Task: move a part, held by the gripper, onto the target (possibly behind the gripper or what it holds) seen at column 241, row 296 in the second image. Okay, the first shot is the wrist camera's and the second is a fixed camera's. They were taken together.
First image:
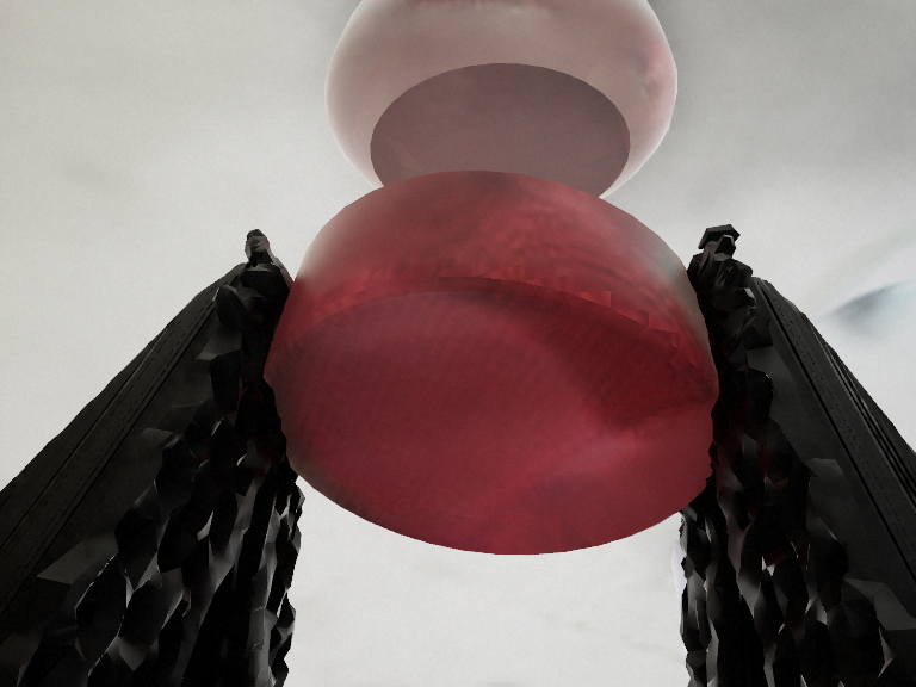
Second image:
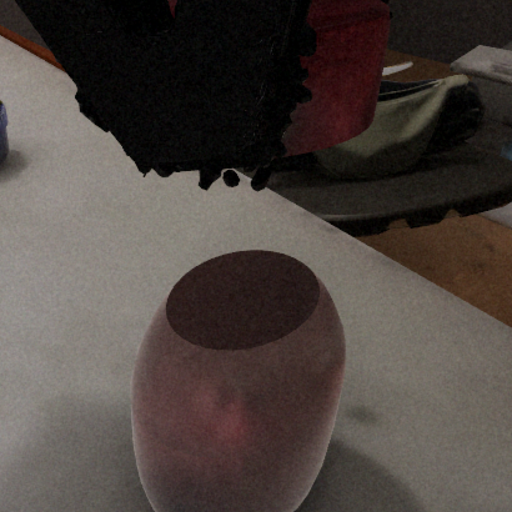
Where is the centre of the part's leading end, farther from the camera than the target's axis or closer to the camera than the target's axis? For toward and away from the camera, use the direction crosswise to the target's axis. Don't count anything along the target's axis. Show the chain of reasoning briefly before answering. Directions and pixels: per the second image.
The second image: leading end at (241, 118), target at (241, 296)
The first image: leading end at (495, 322), target at (499, 152)
Let g be the gap along the axis, d the offset away from the second image's camera, and s the offset to the right in the second image
s ≈ -0.3 mm
In the second image it looks 22.9 mm out along the axis: 0.84 g + 0.54 d = 22.9
In the first image it looks -0.5 mm across the axis (right is positive): -0.94 d - 0.34 s = -0.5
Solving: g = 26.9 mm, d = 0.6 mm
=> Farther

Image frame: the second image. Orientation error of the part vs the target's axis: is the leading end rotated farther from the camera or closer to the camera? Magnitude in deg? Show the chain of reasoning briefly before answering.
Leading end at (241, 118)
10 mm back along its center line: (248, 37)
If it were straight, that would be at (243, 39)
The difference has a component of 1.1 px farther from the camera
At about 2.09 px/mm, that's 1.1 / 2.09 = 0.5 mm
Its back end leans asin(0.5 / 10) = 3° that way, so its leading end points closer to the camera
=> Closer, 3°

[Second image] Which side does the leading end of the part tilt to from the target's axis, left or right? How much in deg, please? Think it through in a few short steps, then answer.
Leading end at (241, 118)
10 mm back along its center line: (248, 37)
If it were straight, that would be at (243, 39)
The difference has a component of 4.8 px right
At about 8.7 px/mm, that's 4.8 / 8.7 = 0.6 mm
Its back end leans asin(0.6 / 10) = 3° that way, so its leading end points left
=> Left, 3°
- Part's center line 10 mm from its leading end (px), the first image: (487, 406)
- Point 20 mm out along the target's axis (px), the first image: (501, 267)
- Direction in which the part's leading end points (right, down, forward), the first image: [0.10, -0.66, 0.74]
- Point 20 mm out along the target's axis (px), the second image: (243, 168)
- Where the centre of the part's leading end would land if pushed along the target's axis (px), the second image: (238, 293)
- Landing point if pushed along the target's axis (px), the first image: (495, 156)

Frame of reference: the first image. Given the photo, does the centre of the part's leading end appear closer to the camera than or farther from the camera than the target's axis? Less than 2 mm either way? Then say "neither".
neither

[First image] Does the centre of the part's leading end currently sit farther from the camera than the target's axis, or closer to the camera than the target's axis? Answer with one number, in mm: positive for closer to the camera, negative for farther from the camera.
-0.5
